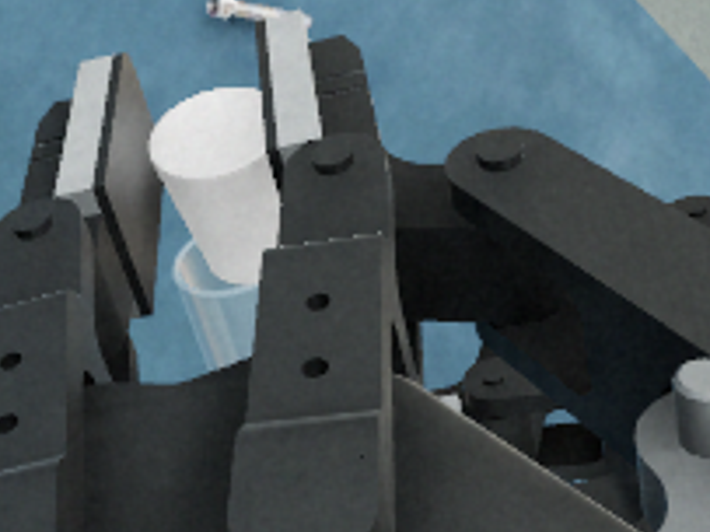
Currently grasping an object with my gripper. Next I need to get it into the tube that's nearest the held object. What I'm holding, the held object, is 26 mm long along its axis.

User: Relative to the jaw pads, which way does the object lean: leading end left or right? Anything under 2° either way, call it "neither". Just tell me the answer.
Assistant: neither
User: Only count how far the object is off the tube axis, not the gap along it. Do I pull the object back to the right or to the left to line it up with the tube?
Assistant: left
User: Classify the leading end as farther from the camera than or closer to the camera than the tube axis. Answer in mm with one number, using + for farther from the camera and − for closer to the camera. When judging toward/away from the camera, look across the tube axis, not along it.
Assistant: -8.1
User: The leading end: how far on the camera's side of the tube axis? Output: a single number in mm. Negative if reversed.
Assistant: 8.1
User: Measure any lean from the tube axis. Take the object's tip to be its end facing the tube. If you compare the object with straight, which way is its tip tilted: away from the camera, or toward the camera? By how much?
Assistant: Away from the camera, 9 degrees
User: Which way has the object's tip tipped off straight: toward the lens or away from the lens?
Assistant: Away from the lens, by 9°.
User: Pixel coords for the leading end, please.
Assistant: [255, 253]
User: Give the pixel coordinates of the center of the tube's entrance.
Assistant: [231, 253]
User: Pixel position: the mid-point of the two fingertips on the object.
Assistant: [207, 114]
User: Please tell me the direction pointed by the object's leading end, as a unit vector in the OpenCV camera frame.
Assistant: [0.29, 0.71, 0.64]
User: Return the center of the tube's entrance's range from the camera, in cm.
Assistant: 22.0 cm
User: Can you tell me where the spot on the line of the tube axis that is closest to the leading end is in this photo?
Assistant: [225, 234]
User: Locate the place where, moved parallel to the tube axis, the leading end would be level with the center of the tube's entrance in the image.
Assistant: [261, 272]
